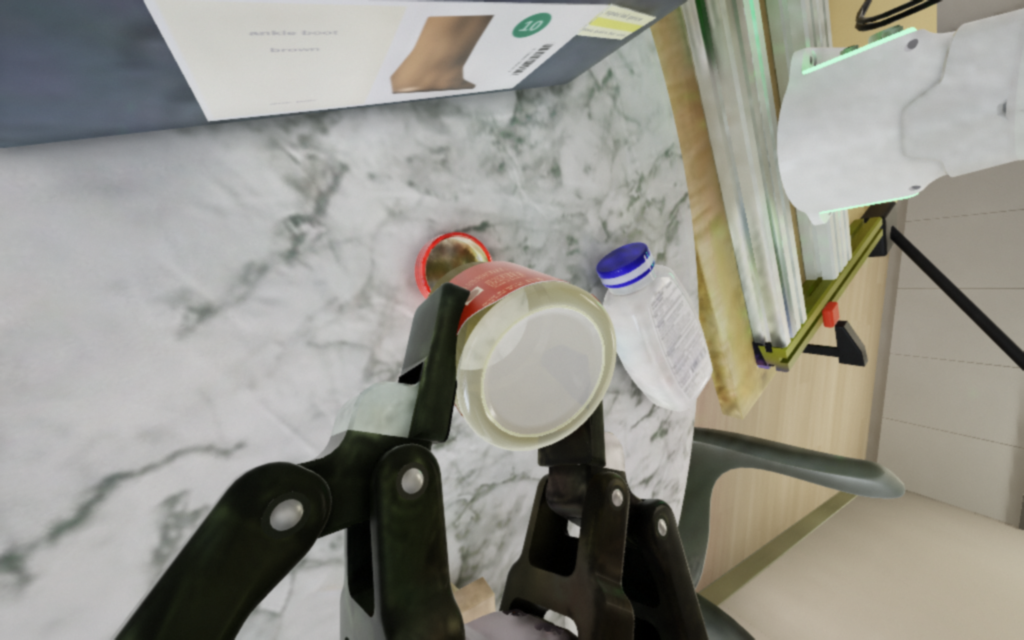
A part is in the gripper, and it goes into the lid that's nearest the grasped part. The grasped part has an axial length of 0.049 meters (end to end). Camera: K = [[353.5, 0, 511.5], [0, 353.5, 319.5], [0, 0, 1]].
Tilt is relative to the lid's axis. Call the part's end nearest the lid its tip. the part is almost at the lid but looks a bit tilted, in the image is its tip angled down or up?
its tip is angled up.
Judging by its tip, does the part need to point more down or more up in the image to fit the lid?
down
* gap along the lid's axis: 70.5 mm
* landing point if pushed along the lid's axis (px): [417, 307]
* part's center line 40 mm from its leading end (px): [531, 362]
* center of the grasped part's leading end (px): [478, 317]
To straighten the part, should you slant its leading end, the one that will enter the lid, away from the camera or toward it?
toward
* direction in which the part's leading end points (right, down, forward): [-0.43, -0.29, 0.86]
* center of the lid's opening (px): [460, 272]
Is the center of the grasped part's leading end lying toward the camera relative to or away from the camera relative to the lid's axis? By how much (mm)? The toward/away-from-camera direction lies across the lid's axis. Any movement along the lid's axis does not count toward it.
toward, 24.4 mm
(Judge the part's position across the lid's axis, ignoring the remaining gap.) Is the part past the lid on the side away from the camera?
No
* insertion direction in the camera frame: [-0.54, -0.08, 0.84]
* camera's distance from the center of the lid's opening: 20.1 cm
